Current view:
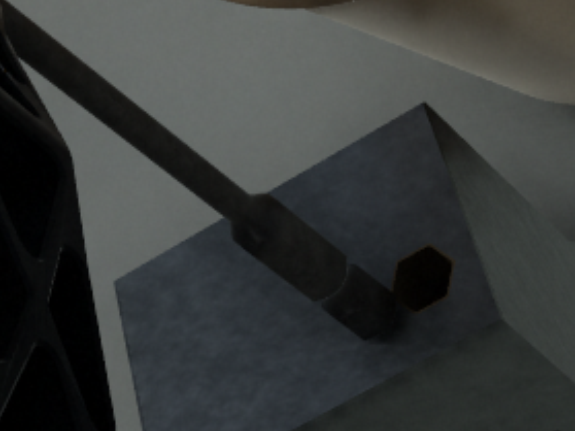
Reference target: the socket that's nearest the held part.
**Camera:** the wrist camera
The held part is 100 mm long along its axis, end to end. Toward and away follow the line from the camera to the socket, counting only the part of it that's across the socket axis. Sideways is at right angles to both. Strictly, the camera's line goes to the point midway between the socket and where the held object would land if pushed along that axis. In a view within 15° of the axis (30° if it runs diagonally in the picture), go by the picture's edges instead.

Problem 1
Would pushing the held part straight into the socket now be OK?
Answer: Not yet. Move the held part 6.6 mm toward the top of the picture and 1.3 mm toward the viewer. Then slide it straight in.
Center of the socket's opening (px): (422, 278)
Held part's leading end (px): (374, 314)
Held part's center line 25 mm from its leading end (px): (258, 222)
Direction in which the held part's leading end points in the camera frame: [0.59, 0.53, 0.60]
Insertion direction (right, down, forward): [0.60, 0.55, 0.58]
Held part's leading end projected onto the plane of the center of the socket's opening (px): (378, 317)
